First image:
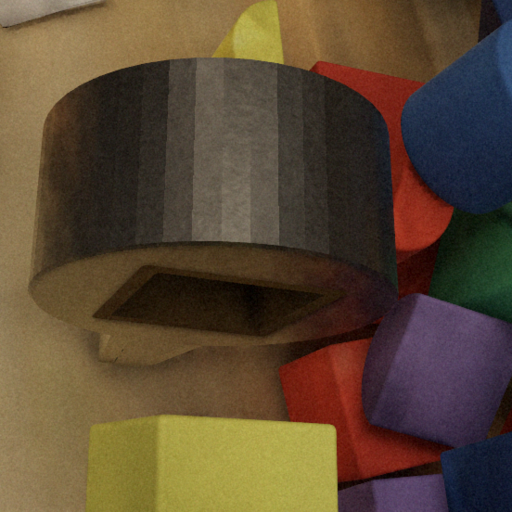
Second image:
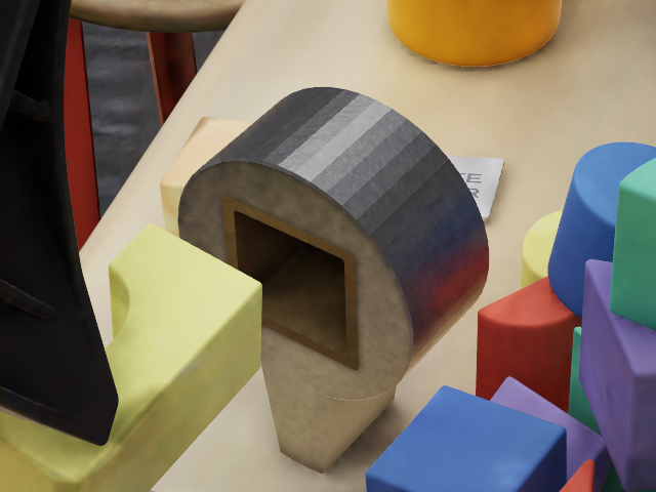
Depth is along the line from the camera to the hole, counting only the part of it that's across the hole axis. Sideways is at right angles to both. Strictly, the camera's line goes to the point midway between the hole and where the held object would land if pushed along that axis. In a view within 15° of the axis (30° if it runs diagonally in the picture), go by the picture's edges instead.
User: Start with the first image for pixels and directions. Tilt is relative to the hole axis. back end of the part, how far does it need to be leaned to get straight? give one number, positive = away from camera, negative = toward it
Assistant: -4°
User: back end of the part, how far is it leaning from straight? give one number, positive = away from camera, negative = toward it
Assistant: +4°
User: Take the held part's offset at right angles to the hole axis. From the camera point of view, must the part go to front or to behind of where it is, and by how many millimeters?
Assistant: To behind, 15 mm
